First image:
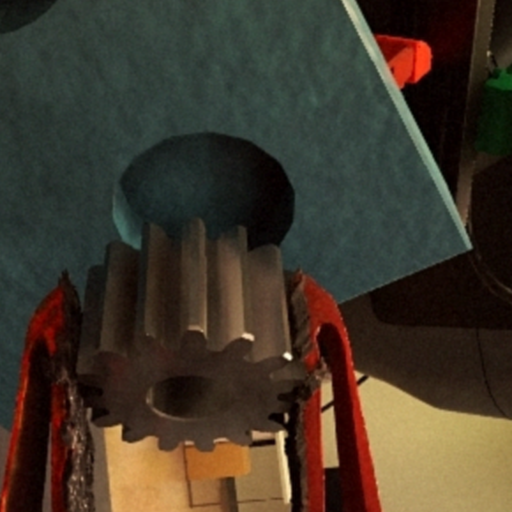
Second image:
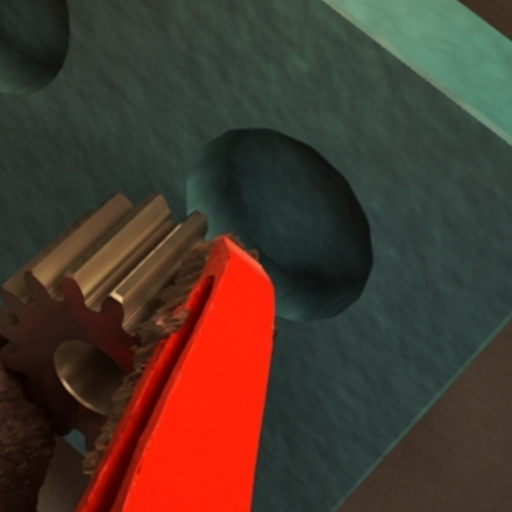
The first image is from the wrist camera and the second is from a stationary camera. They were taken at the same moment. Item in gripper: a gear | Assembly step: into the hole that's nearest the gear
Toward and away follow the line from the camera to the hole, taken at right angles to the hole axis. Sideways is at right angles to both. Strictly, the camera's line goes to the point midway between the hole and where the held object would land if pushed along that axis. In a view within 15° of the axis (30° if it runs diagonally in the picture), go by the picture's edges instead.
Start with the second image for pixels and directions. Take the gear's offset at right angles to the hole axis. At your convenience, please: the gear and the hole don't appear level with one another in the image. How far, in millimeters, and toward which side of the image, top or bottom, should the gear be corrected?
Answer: Toward the bottom, 3.4 mm
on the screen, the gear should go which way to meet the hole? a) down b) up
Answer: a
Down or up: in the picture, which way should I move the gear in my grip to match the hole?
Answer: down
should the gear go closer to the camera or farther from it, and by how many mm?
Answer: closer to the camera, 1.5 mm
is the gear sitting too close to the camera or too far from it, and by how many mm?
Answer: too far from the camera, 1.5 mm
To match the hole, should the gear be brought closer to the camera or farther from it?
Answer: Closer
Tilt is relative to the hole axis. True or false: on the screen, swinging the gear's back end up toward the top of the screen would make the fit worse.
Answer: False
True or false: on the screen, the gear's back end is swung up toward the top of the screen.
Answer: False
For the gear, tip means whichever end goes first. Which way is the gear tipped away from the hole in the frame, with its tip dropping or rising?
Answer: rising
